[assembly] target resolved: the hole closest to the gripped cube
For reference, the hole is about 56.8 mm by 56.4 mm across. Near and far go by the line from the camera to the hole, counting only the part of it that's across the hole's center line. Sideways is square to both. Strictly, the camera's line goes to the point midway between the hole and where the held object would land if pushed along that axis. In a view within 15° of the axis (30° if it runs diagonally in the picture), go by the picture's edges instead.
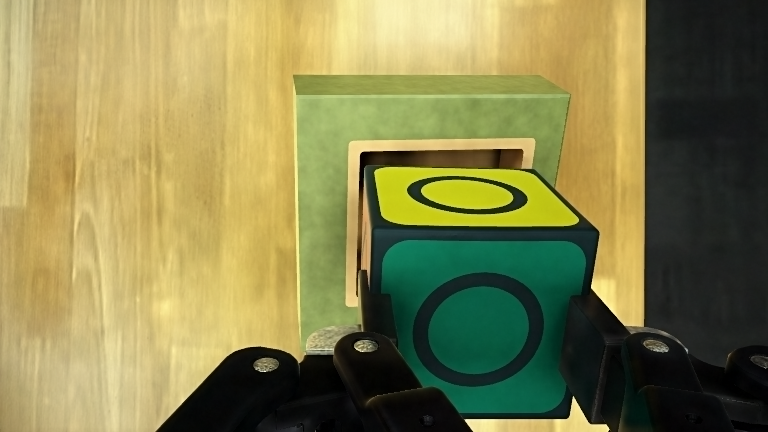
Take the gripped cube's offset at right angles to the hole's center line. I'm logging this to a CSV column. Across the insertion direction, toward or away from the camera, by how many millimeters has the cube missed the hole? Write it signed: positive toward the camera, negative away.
3
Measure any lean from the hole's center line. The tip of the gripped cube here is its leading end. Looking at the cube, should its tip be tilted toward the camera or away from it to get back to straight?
toward
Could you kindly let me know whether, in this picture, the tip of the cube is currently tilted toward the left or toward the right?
The tip is tilted toward the right.
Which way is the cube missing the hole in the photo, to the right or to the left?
It's missing it to the left.
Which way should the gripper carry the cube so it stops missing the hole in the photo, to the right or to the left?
It should carry it to the right.
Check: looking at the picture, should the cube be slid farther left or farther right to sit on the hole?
Farther right
